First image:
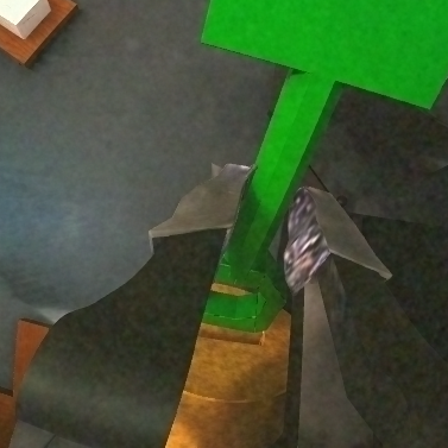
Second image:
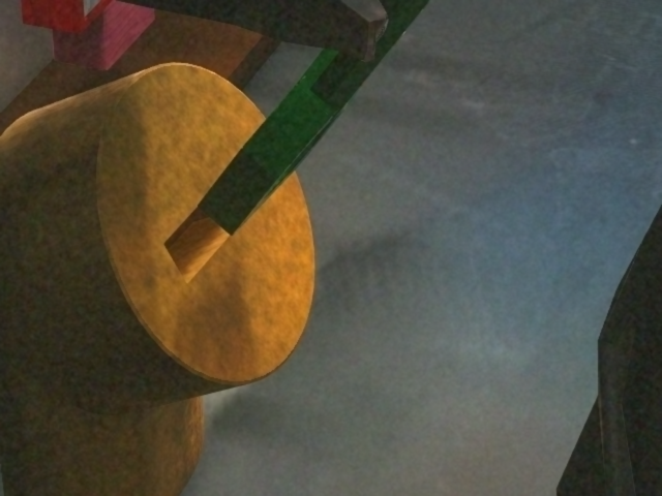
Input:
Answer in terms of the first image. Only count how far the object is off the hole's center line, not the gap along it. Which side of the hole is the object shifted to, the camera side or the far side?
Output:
The camera side, 5 mm.
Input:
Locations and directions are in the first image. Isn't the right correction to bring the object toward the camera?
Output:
No
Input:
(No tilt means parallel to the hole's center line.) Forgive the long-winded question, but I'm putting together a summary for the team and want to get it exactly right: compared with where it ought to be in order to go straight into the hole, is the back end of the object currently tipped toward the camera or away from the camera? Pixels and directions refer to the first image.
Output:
Toward
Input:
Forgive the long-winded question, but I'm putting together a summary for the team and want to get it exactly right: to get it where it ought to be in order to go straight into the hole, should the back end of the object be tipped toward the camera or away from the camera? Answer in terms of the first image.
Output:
Away
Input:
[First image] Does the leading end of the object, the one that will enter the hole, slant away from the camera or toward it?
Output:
away
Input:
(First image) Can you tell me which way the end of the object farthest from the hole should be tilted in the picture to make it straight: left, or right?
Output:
Left
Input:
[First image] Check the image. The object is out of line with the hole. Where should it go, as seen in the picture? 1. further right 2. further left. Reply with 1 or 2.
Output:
1
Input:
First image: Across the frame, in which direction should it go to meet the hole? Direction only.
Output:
right
